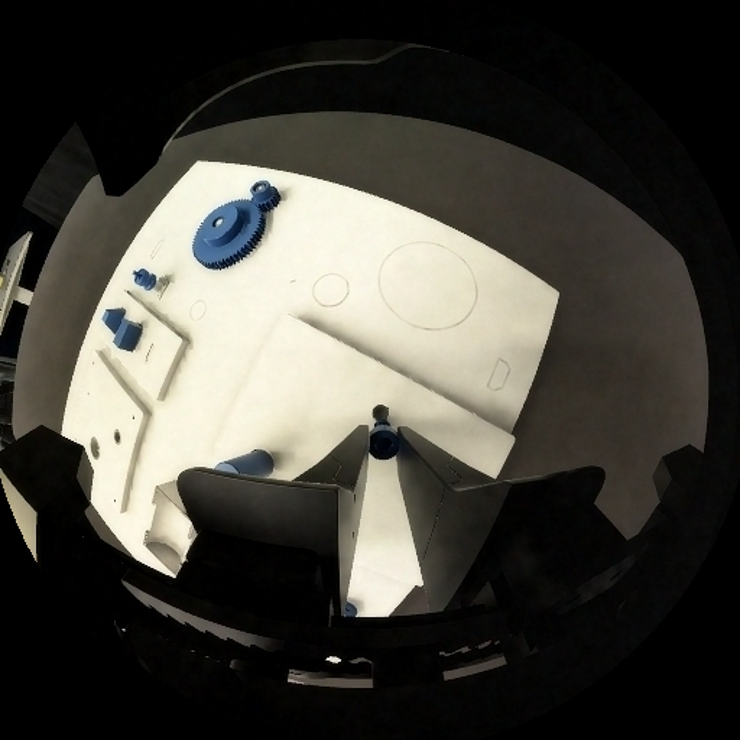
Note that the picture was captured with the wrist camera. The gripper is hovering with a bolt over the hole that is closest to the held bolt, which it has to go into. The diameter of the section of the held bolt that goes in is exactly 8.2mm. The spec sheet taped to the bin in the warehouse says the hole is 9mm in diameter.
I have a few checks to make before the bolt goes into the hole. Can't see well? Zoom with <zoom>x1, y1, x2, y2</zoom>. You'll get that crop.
<zoom>320, 360, 470, 510</zoom>
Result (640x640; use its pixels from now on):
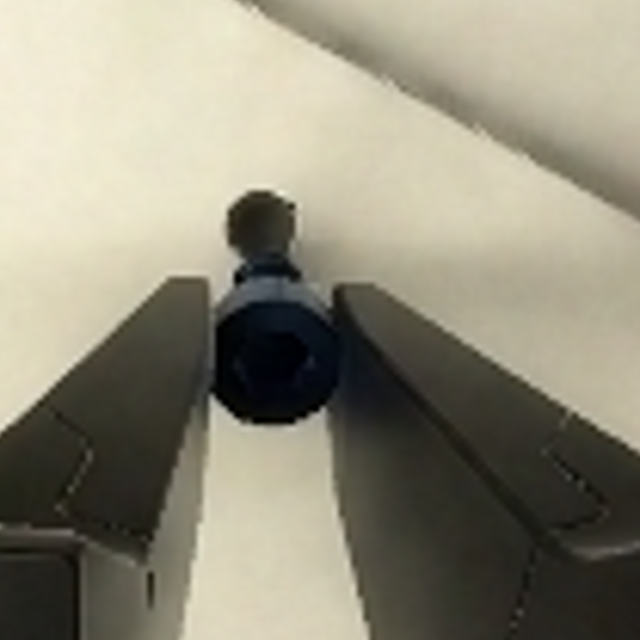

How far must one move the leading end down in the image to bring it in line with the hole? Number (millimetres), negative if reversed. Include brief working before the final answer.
Leading end at (267, 284), hole at (262, 226)
Gap along the axis ≈ 5.2 mm
Pushed straight in, it lands at (266, 281)
Its miss has a component of 54.6 px down in the image
Scale that way ≈ 8.29 px/mm
Offset = 54.6 / 8.29 = 6.6 mm
So: -6.6

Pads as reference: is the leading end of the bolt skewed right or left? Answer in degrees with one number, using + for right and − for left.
4

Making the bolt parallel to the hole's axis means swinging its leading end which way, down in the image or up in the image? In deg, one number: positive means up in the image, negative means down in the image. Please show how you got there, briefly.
Leading end at (267, 284)
20 mm back along its center line: (271, 337)
If it were straight, that would be at (269, 301)
The difference has a component of 37.1 px down in the image
At about 10.06 px/mm, that's 37.1 / 10.06 = 3.7 mm
Its tail end leans asin(3.7 / 20) = 11° that way, so its leading end points up in the image
So: -11

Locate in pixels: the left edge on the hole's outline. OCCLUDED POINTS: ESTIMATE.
(224, 226)

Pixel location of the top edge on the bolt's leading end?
(267, 250)

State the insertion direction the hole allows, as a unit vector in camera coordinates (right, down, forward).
[0.03, 0.13, 0.99]

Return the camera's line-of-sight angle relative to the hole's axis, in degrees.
2

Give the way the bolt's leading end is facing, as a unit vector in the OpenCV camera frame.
[0.02, -0.05, 1.00]
